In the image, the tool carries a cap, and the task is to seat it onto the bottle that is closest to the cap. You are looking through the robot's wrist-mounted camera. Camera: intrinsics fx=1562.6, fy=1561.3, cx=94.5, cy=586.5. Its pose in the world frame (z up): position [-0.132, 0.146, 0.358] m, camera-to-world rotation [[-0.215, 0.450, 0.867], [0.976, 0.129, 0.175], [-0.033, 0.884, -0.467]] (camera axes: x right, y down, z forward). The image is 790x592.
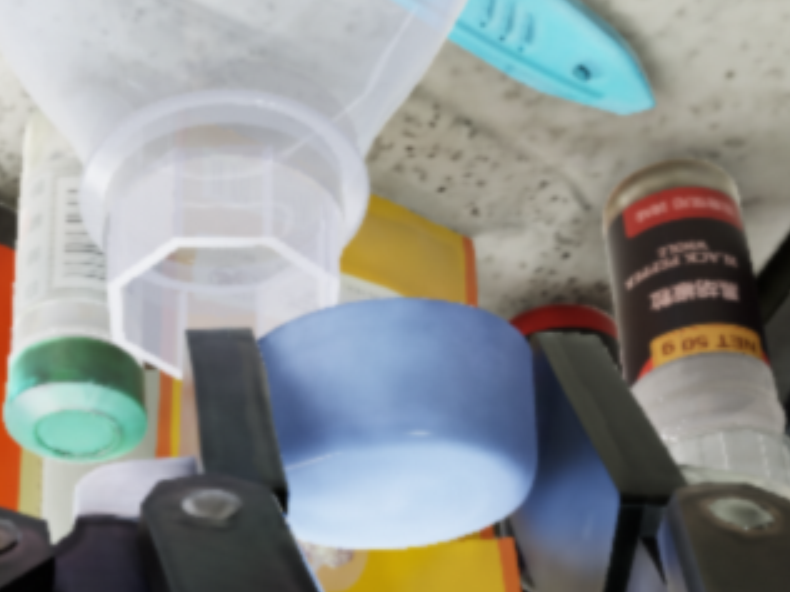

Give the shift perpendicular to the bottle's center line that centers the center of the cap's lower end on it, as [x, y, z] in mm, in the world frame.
[1.0, -17.8, 0.0]
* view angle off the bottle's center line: 52°

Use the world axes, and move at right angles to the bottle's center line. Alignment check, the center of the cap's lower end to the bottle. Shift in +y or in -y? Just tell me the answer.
-y
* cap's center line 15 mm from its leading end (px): [388, 497]
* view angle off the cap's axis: 62°

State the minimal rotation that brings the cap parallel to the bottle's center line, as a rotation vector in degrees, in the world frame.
[3, -6, 0]
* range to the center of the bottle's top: 17.5 cm

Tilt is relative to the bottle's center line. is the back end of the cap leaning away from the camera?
yes
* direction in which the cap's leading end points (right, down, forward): [0.01, -0.93, 0.36]
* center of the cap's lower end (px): [381, 372]

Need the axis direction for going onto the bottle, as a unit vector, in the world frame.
[0.00, 0.00, -1.00]
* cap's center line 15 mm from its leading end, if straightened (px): [388, 489]

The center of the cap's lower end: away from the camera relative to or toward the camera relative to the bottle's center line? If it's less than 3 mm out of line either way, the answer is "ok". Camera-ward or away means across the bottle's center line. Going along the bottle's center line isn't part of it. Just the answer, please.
away

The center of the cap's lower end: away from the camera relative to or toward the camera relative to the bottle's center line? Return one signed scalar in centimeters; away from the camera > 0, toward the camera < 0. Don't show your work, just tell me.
0.5
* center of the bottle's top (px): [222, 312]
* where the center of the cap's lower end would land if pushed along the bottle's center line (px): [378, 332]
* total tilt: 7°
